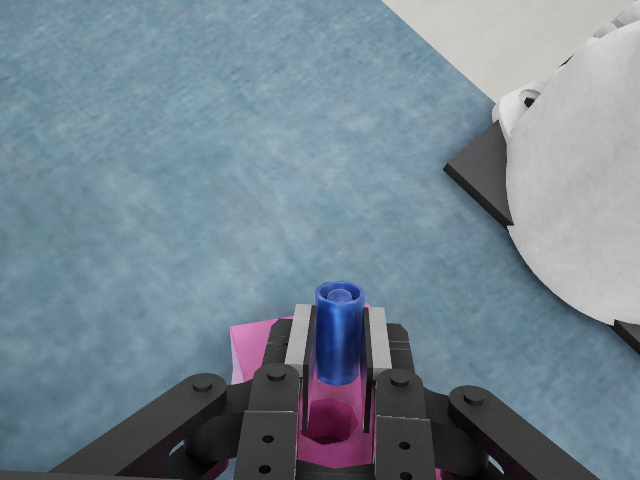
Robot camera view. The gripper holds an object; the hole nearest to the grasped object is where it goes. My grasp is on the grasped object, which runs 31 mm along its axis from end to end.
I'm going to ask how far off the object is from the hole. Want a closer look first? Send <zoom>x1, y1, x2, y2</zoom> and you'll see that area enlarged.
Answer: <zoom>210, 240, 430, 460</zoom>
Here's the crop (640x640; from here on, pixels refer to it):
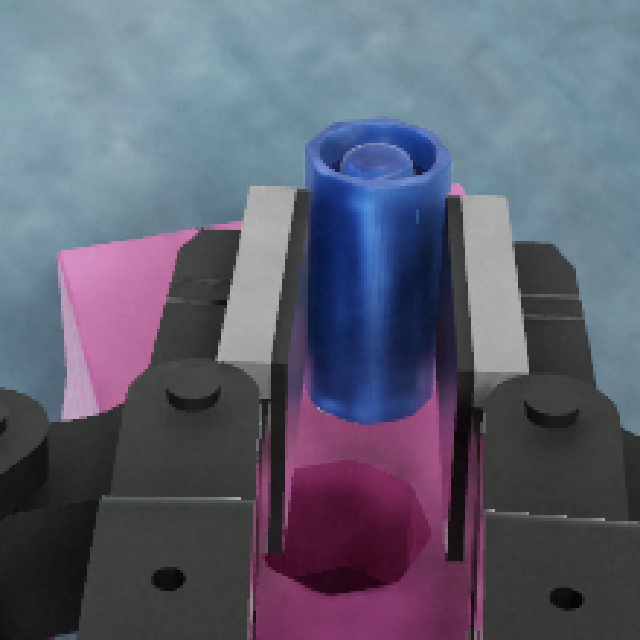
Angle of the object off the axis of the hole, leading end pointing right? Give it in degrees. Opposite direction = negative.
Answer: -1
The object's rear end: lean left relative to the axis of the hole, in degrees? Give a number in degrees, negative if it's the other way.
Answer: -1
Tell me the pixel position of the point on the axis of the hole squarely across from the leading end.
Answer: (342, 449)
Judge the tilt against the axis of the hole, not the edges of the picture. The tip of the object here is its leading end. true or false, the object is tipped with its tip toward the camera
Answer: true
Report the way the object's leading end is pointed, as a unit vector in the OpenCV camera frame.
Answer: [-0.03, 0.92, 0.40]
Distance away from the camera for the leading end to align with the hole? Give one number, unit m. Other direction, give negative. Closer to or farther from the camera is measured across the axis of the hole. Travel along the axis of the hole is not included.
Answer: -0.0105
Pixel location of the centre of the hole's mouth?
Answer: (340, 524)
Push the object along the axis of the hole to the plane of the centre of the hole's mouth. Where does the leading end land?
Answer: (366, 459)
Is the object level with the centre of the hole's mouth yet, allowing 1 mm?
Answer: No
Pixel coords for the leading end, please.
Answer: (368, 385)
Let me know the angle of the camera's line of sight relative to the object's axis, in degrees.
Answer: 55°
